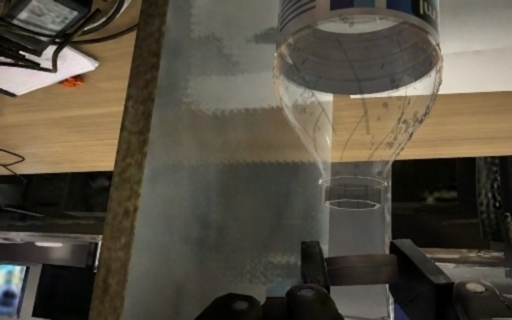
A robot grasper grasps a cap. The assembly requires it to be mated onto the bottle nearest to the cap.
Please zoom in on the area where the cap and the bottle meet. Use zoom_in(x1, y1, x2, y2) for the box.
zoom_in(280, 170, 410, 300)
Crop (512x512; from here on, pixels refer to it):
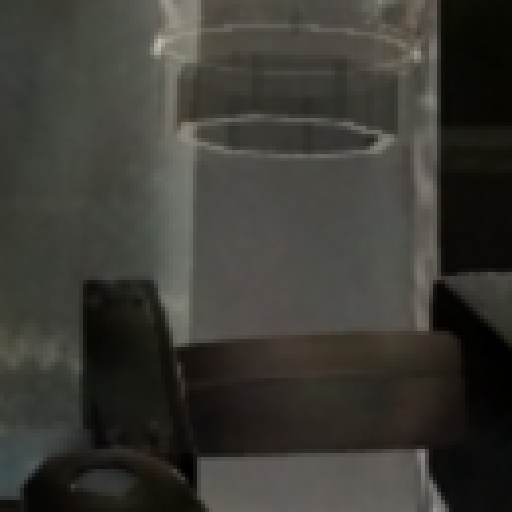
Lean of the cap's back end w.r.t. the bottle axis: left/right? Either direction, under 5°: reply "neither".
right
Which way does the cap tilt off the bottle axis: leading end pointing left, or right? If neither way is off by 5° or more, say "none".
left
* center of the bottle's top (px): (283, 138)
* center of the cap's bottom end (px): (307, 342)
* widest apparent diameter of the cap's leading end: 297 px
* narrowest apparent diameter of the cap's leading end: 15 px
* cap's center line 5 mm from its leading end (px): (312, 398)
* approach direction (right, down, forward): [0.08, -0.96, 0.27]
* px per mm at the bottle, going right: 10.7
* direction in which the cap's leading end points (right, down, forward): [-0.04, -0.96, 0.27]
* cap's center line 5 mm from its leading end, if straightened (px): (306, 398)
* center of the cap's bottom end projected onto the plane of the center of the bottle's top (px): (309, 135)
